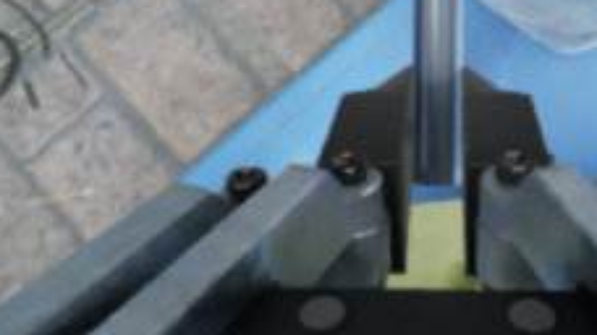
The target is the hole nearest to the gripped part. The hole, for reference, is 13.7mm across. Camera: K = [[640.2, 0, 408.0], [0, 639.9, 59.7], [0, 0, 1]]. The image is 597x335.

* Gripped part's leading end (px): [437, 182]
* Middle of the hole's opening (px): [452, 279]
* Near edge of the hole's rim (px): [455, 298]
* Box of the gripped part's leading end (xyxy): [411, 178, 462, 186]
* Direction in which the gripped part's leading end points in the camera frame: [-0.01, 1.00, -0.05]
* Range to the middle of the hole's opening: 16.5 cm
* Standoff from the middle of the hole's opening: 27 mm
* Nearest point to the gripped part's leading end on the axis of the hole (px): [435, 182]
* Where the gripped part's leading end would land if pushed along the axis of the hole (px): [453, 279]

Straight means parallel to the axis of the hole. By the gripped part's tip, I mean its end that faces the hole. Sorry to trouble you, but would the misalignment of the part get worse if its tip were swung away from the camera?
No

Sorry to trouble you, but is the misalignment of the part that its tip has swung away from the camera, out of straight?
No

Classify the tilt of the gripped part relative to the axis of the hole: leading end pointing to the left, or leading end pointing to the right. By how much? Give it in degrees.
Left, 10°

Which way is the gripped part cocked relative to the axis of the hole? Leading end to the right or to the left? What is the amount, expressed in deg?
Left, 10°
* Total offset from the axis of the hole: 0 mm
